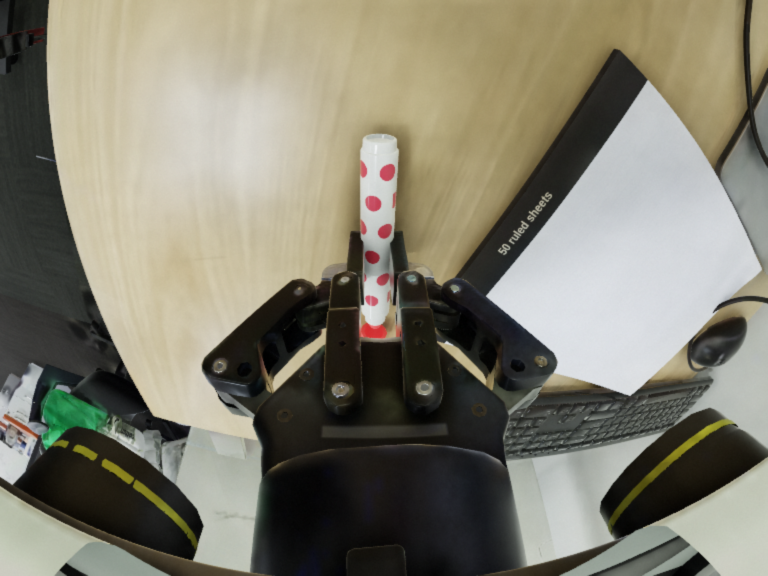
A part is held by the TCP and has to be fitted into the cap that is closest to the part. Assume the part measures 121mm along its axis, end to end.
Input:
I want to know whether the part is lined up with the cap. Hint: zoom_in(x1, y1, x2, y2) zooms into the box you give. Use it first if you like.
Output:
zoom_in(320, 260, 420, 360)
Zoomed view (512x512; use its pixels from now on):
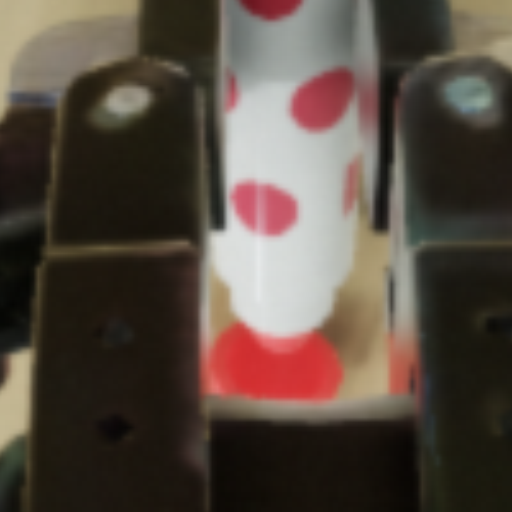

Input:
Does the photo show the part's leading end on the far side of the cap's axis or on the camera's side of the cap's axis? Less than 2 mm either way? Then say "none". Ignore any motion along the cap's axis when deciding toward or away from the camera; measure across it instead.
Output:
camera's side

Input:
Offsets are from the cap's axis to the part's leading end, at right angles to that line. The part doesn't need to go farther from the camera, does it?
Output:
Yes, it does.

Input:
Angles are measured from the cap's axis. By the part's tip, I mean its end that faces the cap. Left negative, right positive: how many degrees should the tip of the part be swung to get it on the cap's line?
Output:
-9°

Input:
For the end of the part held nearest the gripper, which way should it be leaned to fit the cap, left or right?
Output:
right

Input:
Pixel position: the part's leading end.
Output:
(281, 339)

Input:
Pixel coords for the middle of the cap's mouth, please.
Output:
(276, 366)

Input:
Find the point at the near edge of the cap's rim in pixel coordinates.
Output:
(266, 404)

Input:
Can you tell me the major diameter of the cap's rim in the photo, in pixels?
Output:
103

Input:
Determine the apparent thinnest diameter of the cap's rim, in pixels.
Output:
75

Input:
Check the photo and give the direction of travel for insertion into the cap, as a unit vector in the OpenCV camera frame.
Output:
[-0.19, 0.73, 0.65]

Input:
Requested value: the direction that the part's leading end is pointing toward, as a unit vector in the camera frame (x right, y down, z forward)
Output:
[-0.03, 0.75, 0.67]

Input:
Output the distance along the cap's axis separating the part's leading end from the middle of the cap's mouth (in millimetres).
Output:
8

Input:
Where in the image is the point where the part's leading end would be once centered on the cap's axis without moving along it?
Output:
(287, 323)

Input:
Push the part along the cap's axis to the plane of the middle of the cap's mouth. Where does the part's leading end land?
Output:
(270, 381)

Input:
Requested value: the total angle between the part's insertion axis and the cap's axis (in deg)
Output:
9
